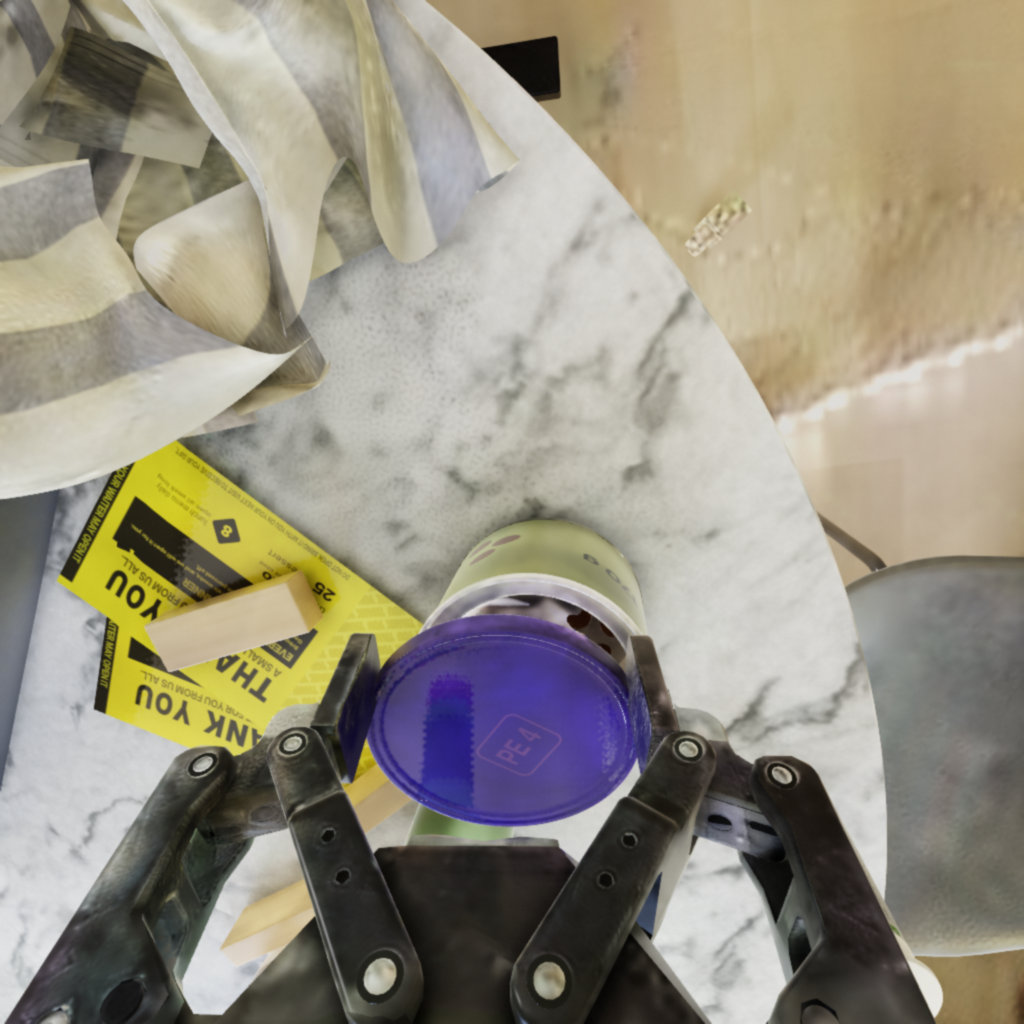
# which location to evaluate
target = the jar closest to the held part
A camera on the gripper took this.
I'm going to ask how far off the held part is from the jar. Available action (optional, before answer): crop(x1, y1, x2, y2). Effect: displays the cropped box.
crop(240, 380, 830, 970)
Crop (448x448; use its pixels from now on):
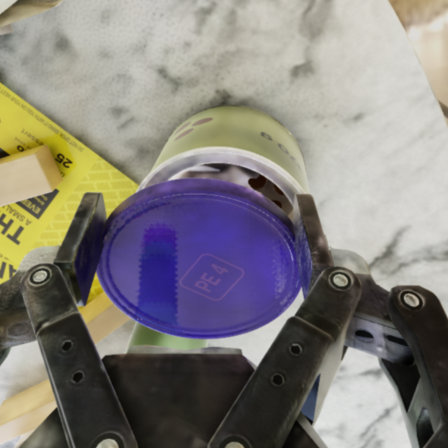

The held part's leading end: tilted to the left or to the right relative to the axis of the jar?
left

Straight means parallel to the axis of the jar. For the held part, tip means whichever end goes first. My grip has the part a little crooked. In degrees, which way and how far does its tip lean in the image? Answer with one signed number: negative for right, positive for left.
7°

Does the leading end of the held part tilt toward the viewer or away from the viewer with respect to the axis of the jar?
toward

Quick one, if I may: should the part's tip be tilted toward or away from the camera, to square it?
Away

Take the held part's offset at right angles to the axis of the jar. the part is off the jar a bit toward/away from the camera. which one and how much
away, 5.4 mm

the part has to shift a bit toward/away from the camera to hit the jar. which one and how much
toward, 5.4 mm

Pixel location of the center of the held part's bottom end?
(200, 259)

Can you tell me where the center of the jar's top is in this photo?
(220, 239)

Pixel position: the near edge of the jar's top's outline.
(238, 151)

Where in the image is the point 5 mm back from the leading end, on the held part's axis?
(199, 268)

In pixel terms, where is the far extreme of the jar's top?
(204, 315)

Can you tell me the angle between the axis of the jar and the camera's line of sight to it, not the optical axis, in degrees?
35°

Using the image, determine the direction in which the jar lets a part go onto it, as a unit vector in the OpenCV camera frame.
[0.13, -0.29, 0.95]

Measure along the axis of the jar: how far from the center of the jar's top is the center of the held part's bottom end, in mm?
9.2 mm

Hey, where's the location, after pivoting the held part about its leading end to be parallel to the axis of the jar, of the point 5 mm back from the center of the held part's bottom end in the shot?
(198, 266)

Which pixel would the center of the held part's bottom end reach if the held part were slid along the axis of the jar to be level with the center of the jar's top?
(203, 246)

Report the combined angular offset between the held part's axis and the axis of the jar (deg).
12°

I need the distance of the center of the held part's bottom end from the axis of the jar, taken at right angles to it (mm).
8.7 mm
